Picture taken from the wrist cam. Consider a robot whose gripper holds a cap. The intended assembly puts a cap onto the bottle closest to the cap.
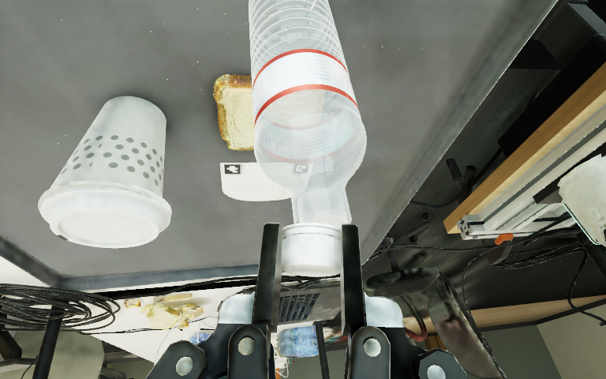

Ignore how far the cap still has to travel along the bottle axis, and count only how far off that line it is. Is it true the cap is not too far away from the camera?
Yes

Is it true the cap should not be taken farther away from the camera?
No

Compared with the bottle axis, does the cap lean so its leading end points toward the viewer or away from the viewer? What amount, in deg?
Toward, 6°

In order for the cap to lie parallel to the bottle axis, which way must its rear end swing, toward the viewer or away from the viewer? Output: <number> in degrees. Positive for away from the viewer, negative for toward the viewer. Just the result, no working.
-6

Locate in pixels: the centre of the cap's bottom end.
(312, 232)

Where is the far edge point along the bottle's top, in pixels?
(325, 235)

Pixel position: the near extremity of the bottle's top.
(322, 214)

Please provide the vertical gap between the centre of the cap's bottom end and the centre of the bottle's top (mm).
6.7 mm

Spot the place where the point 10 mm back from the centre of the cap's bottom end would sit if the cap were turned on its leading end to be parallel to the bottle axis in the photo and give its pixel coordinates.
(316, 254)

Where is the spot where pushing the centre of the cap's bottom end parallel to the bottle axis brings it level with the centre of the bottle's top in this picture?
(310, 218)

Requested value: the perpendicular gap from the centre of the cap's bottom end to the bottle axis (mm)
11.0 mm
